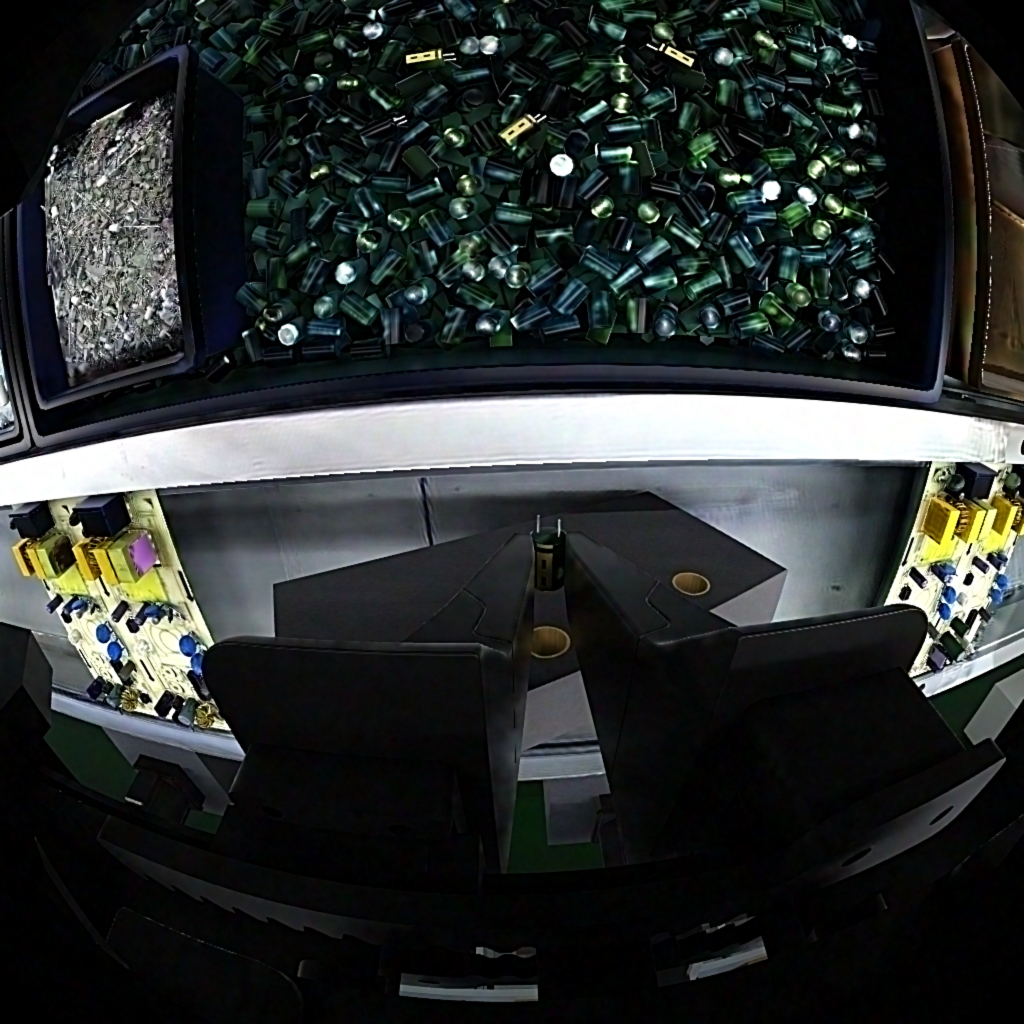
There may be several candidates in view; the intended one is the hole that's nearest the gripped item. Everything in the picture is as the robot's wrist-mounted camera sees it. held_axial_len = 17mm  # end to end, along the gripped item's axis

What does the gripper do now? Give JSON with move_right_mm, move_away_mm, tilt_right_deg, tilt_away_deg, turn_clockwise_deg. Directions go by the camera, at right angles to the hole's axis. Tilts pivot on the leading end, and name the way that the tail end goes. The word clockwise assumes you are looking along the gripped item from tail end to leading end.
{"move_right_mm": 0.0, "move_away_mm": 4.5, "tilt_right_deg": 0, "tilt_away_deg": 0, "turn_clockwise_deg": 0}
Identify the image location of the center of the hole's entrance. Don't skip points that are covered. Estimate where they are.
(546, 641)
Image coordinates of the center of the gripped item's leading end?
(547, 583)
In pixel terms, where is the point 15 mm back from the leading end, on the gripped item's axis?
(548, 527)
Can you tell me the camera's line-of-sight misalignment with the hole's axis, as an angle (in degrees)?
48.3°
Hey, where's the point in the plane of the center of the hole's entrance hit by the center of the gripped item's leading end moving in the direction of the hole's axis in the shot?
(546, 652)
